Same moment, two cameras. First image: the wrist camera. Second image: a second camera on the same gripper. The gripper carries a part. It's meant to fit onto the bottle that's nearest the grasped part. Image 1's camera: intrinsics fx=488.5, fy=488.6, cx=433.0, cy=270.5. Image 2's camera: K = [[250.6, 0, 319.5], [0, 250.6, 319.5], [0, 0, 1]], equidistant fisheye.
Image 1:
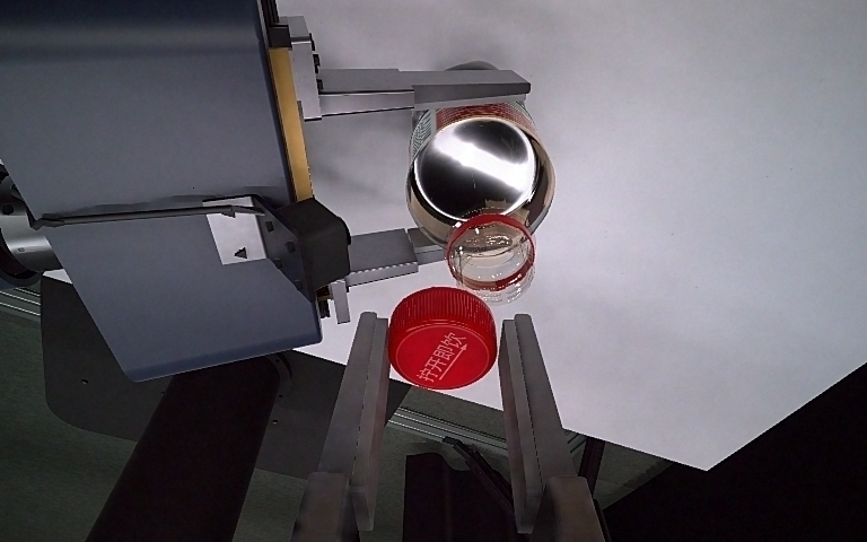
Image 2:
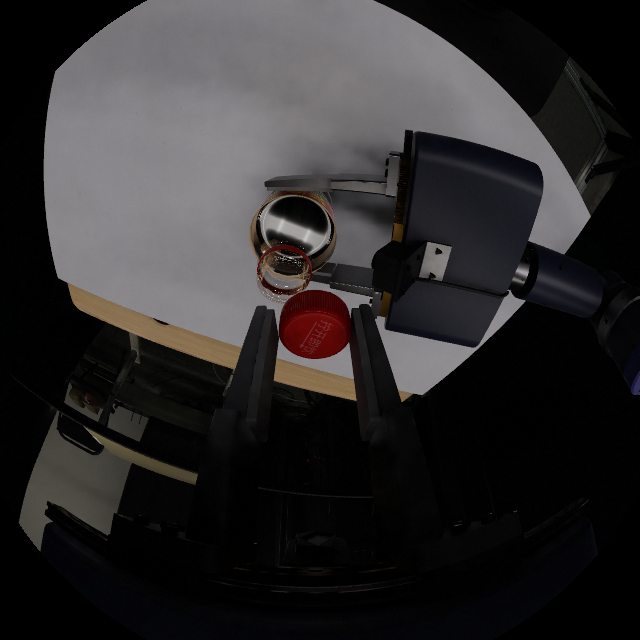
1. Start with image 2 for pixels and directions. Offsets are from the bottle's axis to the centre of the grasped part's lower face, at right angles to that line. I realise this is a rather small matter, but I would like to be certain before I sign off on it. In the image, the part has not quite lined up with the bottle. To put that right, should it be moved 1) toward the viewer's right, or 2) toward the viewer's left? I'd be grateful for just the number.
2
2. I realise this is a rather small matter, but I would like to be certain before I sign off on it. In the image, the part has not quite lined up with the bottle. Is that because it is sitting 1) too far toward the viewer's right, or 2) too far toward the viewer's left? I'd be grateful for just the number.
1
